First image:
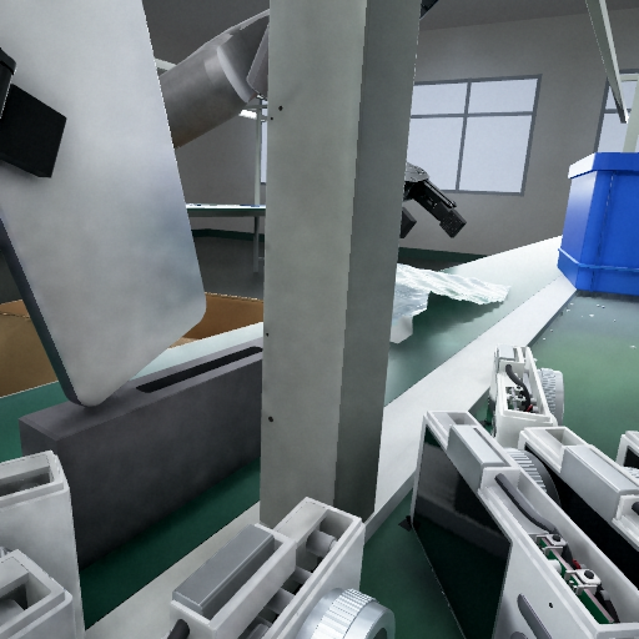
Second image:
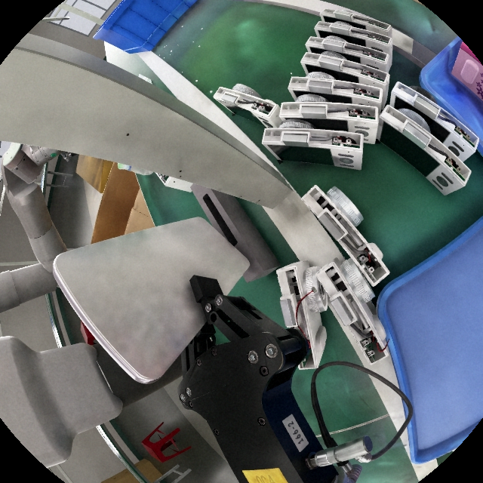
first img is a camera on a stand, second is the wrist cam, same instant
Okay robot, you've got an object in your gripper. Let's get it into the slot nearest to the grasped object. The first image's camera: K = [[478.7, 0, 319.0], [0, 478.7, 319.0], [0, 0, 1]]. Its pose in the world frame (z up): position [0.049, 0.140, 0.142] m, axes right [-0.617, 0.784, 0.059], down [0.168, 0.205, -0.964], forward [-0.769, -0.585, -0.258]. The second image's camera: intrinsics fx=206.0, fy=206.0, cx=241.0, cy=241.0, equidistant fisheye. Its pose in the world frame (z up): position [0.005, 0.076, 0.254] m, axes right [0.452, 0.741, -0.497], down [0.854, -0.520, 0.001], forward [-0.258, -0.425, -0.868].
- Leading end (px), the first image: [150, 357]
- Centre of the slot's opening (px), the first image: [208, 366]
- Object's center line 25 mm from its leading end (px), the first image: [134, 306]
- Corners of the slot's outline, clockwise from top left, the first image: [133, 387], [254, 345], [267, 349], [147, 393]
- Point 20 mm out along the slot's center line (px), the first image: [208, 326]
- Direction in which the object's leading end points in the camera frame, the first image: [0.06, 0.85, 0.52]
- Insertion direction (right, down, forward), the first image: [-0.06, 0.96, 0.26]
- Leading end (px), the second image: [223, 241]
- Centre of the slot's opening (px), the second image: [218, 218]
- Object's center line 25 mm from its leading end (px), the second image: [214, 246]
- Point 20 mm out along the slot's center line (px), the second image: [208, 217]
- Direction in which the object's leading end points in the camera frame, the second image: [0.28, -0.21, 0.94]
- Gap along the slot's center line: 12 mm
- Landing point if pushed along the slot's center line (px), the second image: [229, 241]
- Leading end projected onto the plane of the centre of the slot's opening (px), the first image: [150, 383]
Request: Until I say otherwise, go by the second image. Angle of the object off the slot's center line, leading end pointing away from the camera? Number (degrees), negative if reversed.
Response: +14
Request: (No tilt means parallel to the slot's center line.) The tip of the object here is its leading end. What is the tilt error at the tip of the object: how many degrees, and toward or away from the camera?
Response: 14° away from the camera
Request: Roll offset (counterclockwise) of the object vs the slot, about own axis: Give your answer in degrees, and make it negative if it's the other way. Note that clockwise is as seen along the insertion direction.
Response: +9
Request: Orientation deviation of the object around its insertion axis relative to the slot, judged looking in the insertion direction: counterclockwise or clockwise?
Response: counterclockwise
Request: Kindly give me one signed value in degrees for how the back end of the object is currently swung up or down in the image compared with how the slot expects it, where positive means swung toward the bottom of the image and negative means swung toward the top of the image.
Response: +11°
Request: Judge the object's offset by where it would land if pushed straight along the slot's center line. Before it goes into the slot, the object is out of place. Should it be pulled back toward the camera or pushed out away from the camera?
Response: Pushed out
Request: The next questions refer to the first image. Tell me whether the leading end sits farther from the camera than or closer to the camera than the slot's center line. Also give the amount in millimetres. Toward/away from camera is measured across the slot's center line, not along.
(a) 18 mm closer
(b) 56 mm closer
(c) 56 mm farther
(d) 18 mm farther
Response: a
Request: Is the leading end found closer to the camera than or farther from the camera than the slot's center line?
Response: Closer
